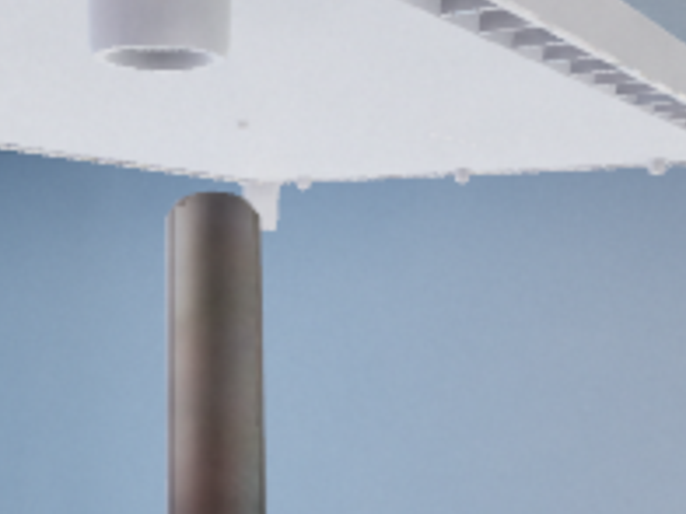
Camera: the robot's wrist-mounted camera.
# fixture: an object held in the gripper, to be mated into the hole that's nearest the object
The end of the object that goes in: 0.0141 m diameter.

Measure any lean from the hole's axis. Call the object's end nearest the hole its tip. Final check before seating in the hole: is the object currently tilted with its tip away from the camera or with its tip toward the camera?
It is tilted with its tip 13° away from the camera.
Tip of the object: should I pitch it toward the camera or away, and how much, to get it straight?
Toward, 13°
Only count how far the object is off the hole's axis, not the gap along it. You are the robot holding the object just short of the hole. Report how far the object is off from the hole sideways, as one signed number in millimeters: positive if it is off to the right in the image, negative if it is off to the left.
+8 mm
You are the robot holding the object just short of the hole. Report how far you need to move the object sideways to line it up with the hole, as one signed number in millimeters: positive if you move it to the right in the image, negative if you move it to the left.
-8 mm
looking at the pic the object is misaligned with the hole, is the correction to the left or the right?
to the left
